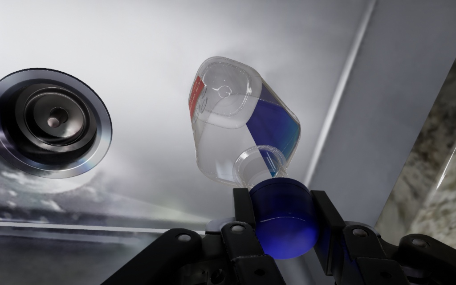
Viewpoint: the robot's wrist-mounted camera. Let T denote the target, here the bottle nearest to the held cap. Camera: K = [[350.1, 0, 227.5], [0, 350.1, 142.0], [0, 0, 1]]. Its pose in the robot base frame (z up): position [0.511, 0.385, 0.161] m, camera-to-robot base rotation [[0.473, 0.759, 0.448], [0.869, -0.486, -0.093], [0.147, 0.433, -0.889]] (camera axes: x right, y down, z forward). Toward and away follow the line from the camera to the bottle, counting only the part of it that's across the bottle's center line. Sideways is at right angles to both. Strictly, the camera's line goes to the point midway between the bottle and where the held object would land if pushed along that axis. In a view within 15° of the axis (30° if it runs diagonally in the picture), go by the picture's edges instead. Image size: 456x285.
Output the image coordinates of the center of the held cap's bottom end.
(278, 202)
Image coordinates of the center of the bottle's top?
(268, 189)
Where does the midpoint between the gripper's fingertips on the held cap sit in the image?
(276, 207)
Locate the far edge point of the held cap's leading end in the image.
(288, 224)
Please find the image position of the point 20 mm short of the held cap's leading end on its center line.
(283, 235)
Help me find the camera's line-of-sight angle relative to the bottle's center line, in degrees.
36.8°
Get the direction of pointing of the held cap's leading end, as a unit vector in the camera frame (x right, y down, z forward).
[0.00, -0.55, 0.83]
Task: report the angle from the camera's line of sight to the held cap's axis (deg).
43.8°
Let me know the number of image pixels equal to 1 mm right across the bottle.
1.9
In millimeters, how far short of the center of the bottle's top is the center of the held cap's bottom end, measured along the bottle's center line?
20.5 mm
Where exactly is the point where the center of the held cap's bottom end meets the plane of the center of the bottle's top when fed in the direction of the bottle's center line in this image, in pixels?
(267, 179)
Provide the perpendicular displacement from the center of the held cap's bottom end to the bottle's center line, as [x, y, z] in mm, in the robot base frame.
[6.1, -2.1, 0.0]
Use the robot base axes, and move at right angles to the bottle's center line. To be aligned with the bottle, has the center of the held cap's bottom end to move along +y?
No
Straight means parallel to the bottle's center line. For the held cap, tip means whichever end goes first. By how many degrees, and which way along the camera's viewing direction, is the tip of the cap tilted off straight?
3.6° toward the camera
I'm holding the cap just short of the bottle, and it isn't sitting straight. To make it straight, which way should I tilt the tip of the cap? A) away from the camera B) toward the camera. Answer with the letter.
A
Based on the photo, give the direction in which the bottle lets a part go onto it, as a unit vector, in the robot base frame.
[0.00, 0.00, -1.00]
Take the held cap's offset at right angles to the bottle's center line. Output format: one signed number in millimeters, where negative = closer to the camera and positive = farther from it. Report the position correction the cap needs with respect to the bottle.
6.2
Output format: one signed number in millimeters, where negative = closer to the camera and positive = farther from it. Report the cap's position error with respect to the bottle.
-6.2
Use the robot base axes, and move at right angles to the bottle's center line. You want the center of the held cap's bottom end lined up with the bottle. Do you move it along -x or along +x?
+x
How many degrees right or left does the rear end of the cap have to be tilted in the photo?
11.0° right.
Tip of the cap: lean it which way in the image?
Left
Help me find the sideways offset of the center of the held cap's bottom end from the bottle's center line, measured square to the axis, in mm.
6.4 mm
